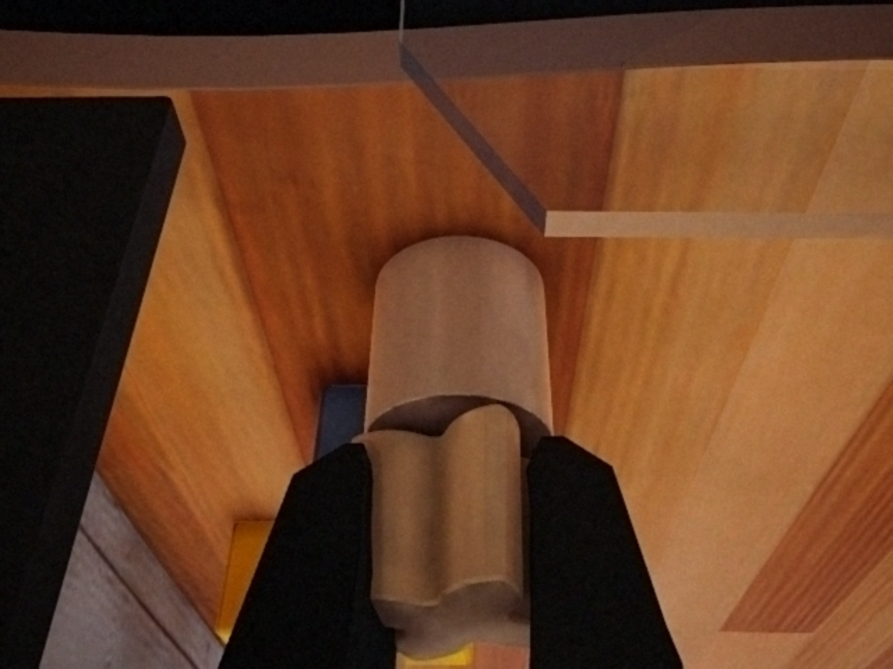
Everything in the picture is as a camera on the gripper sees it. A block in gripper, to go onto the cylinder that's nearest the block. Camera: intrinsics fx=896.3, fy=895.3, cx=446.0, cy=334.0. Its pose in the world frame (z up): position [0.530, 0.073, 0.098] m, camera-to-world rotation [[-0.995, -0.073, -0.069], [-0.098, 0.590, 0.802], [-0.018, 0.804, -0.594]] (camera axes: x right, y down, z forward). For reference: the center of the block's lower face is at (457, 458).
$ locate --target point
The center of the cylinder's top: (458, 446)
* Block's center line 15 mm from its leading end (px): (455, 553)

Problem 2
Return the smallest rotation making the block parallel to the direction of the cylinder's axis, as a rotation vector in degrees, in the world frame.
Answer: [-1, -1, 0]

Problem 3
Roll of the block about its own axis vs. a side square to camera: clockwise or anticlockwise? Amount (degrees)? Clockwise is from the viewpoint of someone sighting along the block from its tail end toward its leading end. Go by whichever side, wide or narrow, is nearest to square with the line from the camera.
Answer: 25° anticlockwise
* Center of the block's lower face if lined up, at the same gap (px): (458, 461)

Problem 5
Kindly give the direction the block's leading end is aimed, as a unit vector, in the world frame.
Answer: [-0.01, 0.02, -1.00]
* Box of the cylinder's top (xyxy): [364, 395, 554, 489]

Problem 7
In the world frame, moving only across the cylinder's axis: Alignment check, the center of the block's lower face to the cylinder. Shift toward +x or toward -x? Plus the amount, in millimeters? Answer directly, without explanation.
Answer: 0 mm
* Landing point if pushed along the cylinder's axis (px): (458, 444)
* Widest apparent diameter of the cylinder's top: 190 px
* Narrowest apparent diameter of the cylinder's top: 94 px
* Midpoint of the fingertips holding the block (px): (459, 479)
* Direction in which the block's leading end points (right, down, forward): [0.03, -0.79, 0.61]

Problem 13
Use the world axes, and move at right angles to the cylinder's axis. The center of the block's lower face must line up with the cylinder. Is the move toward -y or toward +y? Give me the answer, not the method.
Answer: +y
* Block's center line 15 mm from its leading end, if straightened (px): (456, 554)

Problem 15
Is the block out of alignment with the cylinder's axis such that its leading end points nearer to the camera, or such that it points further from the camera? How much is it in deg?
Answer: 1° further

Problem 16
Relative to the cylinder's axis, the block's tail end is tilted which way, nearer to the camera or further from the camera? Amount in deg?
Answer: 1° nearer
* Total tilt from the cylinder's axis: 1°
